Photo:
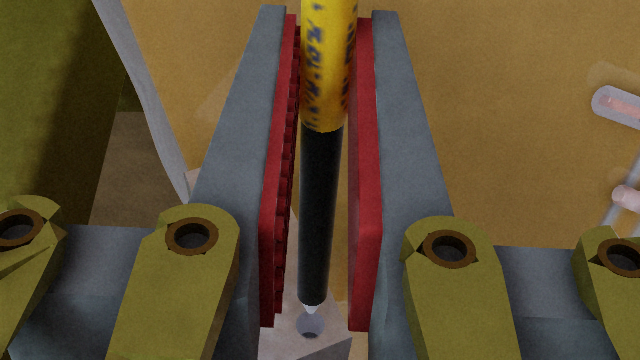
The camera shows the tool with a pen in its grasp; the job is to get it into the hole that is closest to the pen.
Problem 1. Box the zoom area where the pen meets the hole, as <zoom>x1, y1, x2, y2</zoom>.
<zoom>240, 220, 380, 360</zoom>
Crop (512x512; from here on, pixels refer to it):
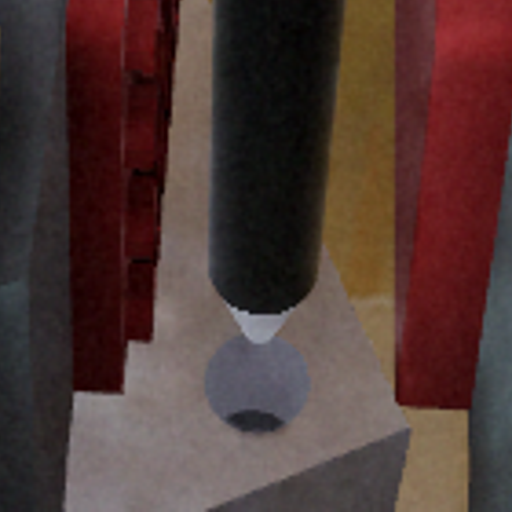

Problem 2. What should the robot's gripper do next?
Swing the pen's tail end 3.3 deg towards the camera, pivoting on its leading end. Move the pen 3.7 mm away from the camera. Then push it straight in.
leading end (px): (259,336)
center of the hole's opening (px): (256,382)
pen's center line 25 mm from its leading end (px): (267,198)
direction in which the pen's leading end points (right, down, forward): [-0.04, 0.58, 0.81]
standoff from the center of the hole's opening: 20.6 mm
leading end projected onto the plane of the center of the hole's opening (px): (253,420)
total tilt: 3.3 deg
